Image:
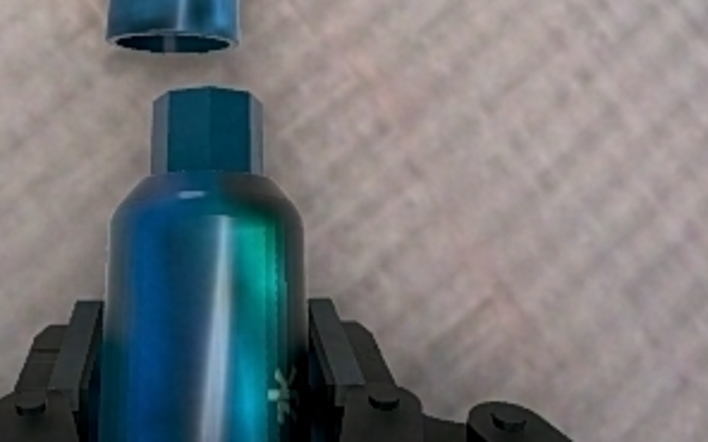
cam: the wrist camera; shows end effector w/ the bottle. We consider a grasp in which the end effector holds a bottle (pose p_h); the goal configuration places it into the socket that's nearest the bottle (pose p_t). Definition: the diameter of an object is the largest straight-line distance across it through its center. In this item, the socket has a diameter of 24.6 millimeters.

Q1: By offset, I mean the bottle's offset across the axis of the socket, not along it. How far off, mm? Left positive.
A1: -7.7 mm
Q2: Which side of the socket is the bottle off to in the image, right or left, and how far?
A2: Right, 7.7 mm
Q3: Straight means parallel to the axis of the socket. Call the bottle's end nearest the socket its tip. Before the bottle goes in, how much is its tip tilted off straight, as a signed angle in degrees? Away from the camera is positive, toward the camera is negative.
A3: +12°
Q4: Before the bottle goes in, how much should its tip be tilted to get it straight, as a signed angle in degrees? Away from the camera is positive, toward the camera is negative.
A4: -12°
